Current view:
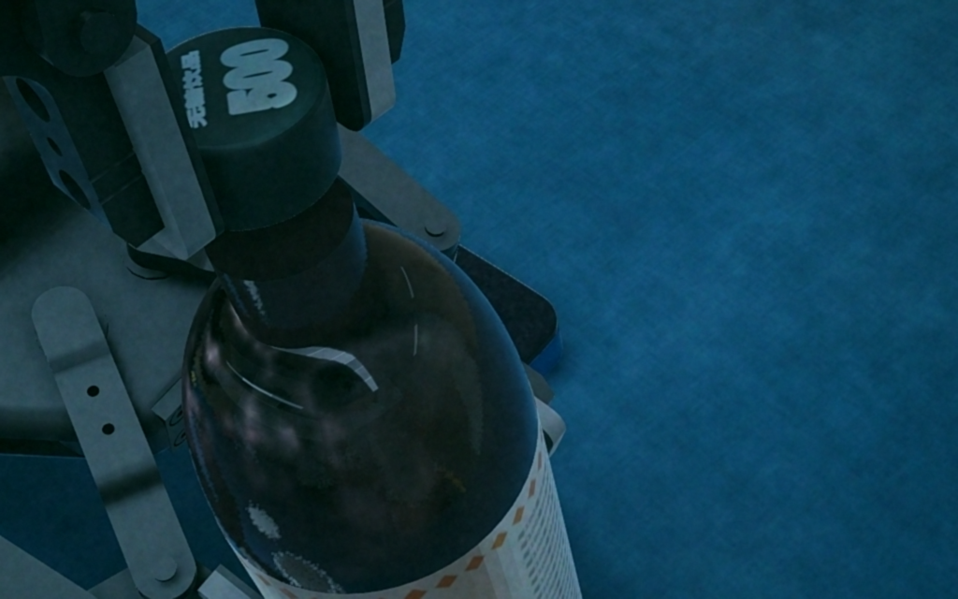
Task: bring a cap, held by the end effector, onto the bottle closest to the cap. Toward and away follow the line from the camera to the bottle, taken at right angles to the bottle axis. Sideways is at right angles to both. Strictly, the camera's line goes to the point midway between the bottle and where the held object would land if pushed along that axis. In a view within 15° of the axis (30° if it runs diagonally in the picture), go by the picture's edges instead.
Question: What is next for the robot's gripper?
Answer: Swing the cap's tail end 4.5° left, pivoting on its lower end. Move the cap 5.2 mm towards the camera. Then guide it straight on.
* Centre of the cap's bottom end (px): x=251, y=163
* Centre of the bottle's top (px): x=278, y=221
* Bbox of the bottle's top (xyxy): [203, 166, 353, 281]
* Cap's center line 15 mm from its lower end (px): x=228, y=88
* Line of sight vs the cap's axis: 47.9°
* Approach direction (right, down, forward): [0.16, 0.63, 0.76]
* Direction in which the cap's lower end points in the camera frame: [0.08, 0.64, 0.77]
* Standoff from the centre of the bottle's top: 8.3 mm
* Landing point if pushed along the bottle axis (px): x=267, y=201
